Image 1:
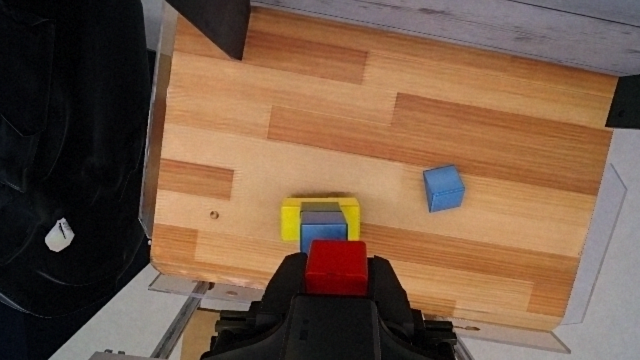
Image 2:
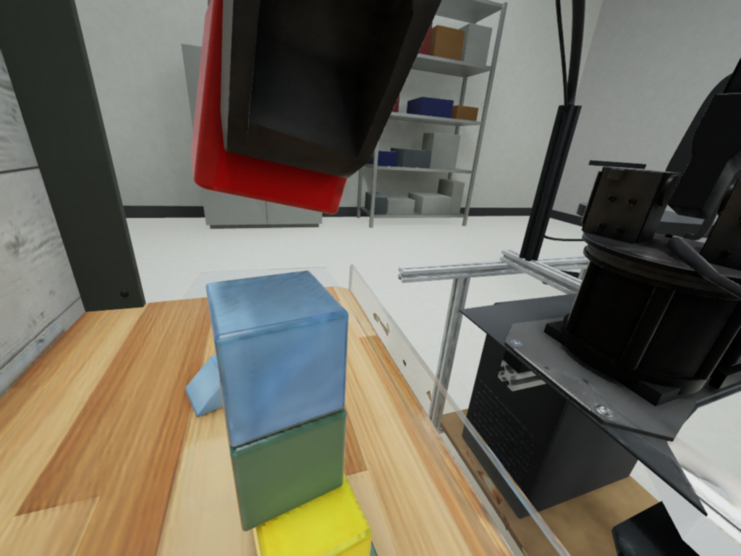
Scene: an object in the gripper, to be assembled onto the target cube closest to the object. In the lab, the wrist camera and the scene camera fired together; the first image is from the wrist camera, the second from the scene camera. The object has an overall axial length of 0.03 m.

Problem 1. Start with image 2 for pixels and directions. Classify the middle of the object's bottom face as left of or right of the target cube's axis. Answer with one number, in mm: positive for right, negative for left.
-0.9

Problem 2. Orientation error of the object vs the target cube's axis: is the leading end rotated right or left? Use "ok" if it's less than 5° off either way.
left

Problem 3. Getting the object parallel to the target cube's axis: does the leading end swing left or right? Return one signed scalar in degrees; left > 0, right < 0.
-14

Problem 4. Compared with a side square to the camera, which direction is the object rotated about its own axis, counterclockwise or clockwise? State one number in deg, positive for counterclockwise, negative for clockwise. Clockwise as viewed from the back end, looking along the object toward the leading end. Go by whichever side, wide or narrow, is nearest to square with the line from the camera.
13

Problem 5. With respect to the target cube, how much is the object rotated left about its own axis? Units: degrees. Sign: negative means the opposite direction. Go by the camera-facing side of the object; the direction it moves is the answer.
0

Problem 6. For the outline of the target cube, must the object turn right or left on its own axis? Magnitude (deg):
0°

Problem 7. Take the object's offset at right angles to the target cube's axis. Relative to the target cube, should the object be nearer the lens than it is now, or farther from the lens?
Nearer
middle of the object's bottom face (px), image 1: (338, 262)
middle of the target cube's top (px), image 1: (324, 246)
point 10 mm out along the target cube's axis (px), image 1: (324, 252)
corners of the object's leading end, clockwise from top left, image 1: (310, 238), (366, 240), (364, 285), (311, 283)
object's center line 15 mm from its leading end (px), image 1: (337, 279)
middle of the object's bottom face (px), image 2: (262, 186)
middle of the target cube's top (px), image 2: (272, 295)
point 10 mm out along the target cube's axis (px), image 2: (270, 257)
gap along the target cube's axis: 25.4 mm
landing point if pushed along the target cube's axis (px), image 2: (268, 285)
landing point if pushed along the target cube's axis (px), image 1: (335, 246)
